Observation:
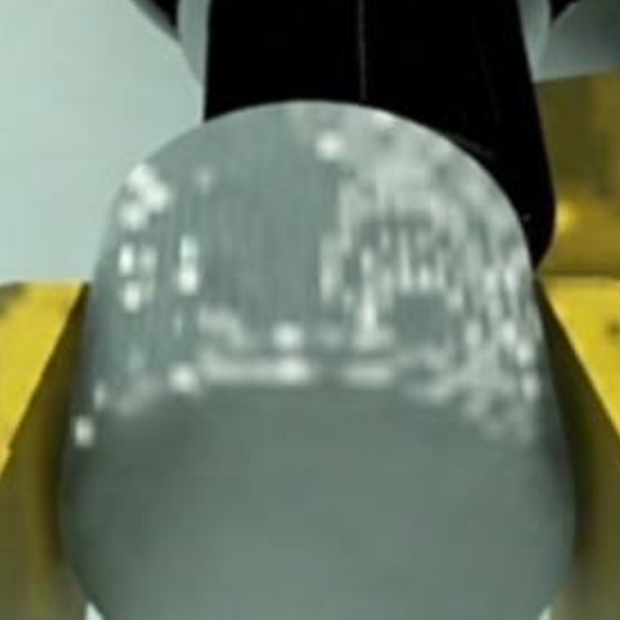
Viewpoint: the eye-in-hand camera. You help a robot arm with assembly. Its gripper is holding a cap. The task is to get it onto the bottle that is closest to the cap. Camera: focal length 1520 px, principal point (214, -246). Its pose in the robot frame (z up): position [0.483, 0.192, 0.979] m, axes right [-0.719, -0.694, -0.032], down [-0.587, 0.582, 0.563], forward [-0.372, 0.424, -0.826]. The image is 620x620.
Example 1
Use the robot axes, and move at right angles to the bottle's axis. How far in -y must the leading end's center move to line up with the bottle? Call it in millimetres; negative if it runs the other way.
3.6
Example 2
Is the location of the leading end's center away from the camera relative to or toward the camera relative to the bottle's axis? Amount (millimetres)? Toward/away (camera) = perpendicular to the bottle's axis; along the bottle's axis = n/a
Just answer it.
0.4 mm away
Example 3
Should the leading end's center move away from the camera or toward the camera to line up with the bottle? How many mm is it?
0.4 mm toward
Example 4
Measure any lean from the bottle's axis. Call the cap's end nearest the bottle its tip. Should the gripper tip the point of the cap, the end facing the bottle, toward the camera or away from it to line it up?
Toward the camera
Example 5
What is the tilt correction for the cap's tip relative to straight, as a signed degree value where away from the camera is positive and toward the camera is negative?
-10°
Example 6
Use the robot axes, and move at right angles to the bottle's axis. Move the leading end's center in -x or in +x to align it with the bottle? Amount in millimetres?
2.6 mm -x
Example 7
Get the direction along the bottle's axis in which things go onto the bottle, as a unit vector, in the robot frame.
[0.00, 0.00, -1.00]
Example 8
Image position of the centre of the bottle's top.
(375, 224)
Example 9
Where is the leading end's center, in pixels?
(309, 277)
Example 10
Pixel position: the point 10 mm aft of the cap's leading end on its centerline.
(312, 402)
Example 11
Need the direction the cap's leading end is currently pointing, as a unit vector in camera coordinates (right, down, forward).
[0.04, -0.41, 0.91]
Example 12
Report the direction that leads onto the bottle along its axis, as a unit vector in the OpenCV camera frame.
[0.03, -0.56, 0.83]
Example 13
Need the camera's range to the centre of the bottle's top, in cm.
10.4 cm
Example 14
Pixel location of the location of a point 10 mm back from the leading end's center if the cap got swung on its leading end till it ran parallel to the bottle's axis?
(313, 423)
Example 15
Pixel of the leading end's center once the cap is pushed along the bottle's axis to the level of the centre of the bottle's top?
(308, 229)
